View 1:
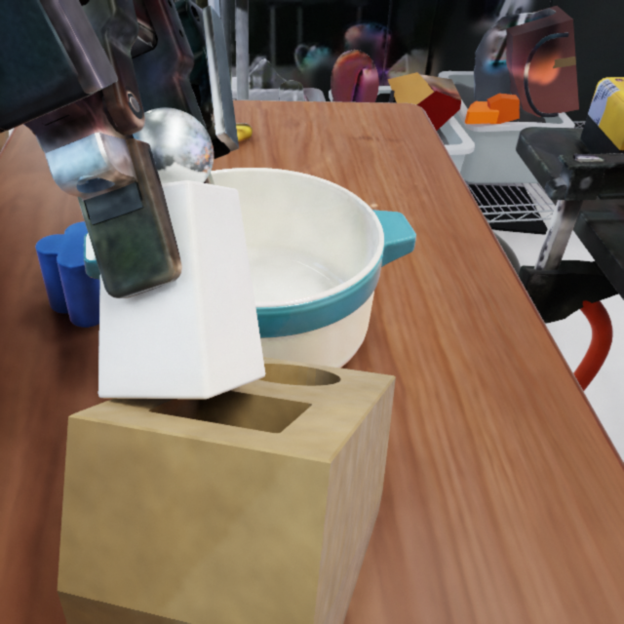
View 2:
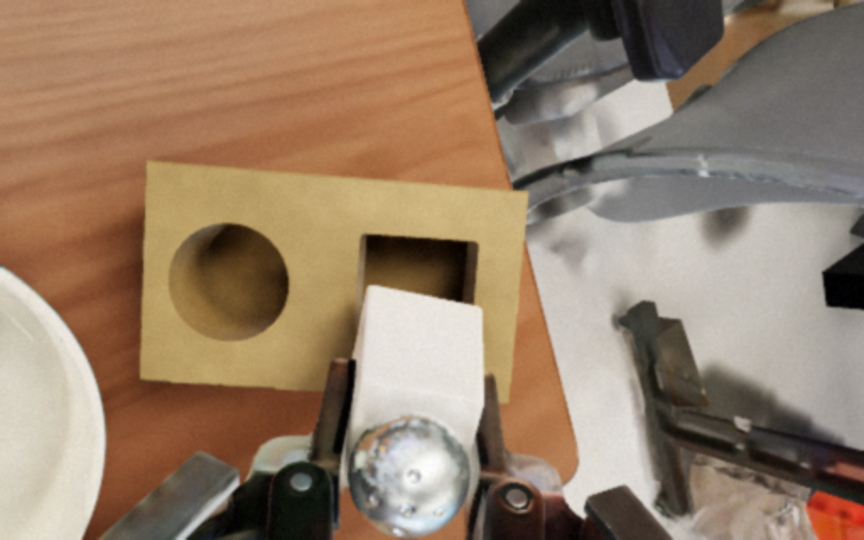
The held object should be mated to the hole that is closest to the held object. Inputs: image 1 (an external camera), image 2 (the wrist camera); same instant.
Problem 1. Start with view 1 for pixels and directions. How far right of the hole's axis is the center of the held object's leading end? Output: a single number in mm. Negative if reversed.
-14.6
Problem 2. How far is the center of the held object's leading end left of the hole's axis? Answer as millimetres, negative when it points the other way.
14.6
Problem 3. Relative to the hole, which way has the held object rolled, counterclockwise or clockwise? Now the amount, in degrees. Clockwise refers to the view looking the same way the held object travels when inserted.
Clockwise, 8°
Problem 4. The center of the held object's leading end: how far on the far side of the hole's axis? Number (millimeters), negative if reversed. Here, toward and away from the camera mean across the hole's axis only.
5.2
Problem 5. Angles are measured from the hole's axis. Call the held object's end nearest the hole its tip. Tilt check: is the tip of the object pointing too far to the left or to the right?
right
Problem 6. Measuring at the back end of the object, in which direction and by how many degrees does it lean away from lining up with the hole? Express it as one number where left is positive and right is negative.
+9°
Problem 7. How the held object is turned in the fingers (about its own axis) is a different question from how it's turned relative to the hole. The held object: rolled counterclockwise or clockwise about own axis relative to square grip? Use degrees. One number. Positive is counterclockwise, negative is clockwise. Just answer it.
-7
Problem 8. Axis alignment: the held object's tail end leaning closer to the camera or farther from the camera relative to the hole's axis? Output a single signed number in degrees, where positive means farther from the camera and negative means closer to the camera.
4
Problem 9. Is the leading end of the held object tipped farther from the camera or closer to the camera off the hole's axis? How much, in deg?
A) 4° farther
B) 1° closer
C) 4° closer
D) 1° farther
C
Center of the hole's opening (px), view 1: (235, 407)
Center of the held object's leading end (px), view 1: (185, 387)
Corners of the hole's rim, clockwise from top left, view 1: (146, 411), (200, 386), (313, 404), (278, 433)
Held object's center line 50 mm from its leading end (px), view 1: (172, 214)
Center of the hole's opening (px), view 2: (415, 296)
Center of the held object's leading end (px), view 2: (413, 347)
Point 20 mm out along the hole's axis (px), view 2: (416, 307)
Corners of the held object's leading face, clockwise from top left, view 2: (368, 282), (482, 306), (455, 409), (346, 387)
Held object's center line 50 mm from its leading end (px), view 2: (410, 431)
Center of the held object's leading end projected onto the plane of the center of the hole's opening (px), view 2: (413, 345)
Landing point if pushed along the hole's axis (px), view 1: (184, 399)
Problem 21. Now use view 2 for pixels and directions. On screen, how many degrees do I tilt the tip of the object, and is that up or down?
10°, down
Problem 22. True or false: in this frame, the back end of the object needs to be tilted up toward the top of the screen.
True
